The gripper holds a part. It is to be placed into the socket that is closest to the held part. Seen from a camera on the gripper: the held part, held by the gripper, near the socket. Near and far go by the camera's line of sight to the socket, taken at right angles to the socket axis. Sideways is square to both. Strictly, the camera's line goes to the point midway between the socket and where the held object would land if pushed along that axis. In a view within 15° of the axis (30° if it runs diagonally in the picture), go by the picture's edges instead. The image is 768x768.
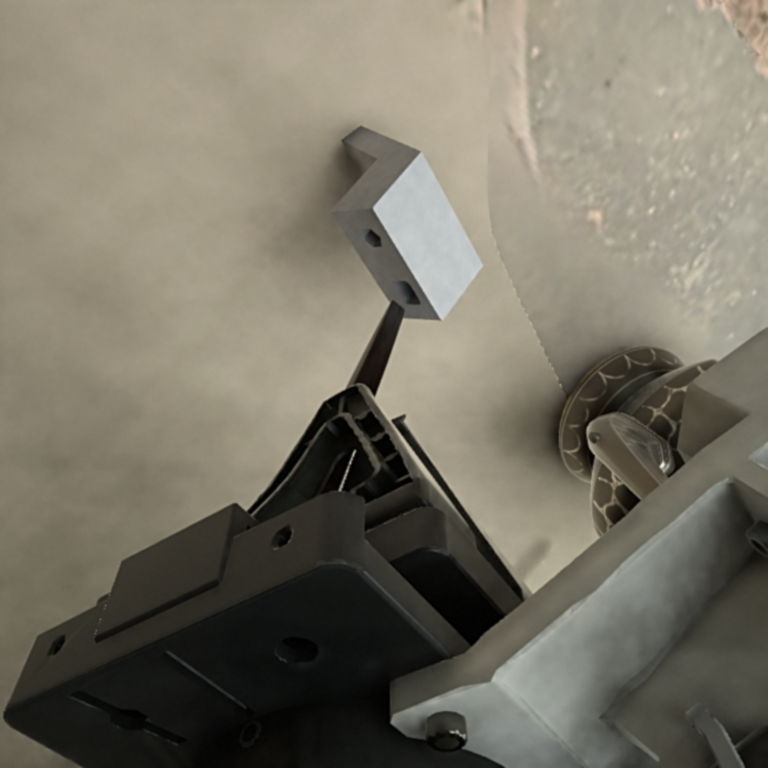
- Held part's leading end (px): [398, 305]
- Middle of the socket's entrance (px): [406, 292]
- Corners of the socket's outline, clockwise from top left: [390, 280], [407, 280], [422, 305], [405, 304]
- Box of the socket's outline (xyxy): [390, 280, 422, 305]
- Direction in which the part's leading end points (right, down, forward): [0.31, -0.75, 0.59]
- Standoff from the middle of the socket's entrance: 0.004 m
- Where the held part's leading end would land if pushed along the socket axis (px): [404, 297]

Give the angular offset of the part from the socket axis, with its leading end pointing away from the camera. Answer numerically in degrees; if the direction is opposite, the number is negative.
13.1

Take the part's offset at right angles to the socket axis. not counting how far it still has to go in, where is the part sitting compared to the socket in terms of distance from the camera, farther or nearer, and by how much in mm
farther, 3 mm

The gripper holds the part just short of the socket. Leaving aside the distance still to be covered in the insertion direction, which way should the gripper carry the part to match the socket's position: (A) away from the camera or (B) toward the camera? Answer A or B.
B

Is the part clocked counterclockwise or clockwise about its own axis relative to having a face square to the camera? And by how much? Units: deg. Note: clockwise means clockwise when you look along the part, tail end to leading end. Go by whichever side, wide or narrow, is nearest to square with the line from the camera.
Clockwise, 22.4°

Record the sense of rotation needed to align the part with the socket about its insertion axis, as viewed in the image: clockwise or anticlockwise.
clockwise

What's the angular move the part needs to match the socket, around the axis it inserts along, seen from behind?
20.7 degrees clockwise

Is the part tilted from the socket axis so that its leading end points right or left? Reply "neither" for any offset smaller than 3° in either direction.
Left

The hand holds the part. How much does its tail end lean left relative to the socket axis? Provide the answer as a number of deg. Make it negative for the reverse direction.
-10.8

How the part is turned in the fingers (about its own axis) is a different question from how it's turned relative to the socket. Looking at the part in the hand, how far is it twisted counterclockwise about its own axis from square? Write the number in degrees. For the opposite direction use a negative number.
15.2
